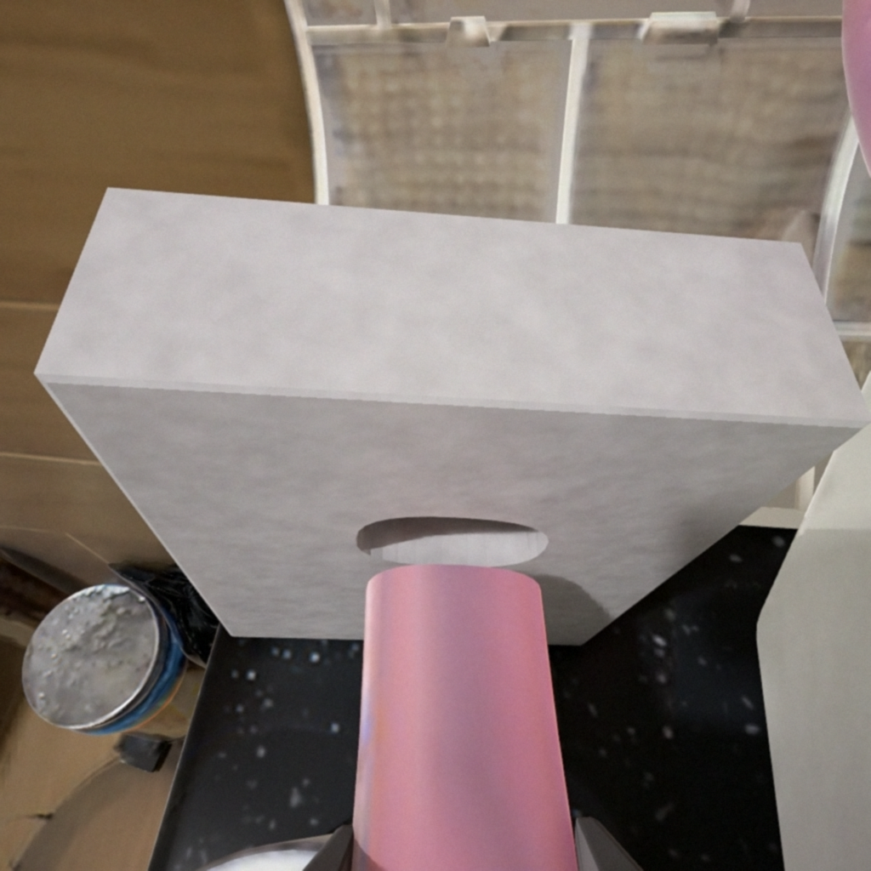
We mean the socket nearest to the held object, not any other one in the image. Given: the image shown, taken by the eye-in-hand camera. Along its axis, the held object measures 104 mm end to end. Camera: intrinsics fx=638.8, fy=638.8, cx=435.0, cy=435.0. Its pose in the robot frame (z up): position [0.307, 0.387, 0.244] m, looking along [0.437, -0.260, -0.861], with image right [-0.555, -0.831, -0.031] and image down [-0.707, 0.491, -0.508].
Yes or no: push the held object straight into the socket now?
No. Swing the held object's back end 11 deg away from the camera, pivoting on its leading end. Then push it straight in.
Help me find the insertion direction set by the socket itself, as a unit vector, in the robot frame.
[0.83, -0.56, 0.00]
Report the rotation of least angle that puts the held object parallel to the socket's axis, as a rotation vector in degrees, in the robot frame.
[-6, -9, -1]
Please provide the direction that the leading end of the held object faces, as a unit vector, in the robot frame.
[0.83, -0.53, -0.20]
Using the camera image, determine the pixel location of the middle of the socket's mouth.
[451, 544]
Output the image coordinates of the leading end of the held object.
[453, 594]
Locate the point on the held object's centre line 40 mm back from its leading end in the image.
[461, 825]
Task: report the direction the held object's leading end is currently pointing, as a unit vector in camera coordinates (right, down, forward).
[-0.01, -0.74, 0.67]
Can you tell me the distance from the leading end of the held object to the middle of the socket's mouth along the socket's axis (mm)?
10.3 mm
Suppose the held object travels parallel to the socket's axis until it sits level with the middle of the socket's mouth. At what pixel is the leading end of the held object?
[452, 545]
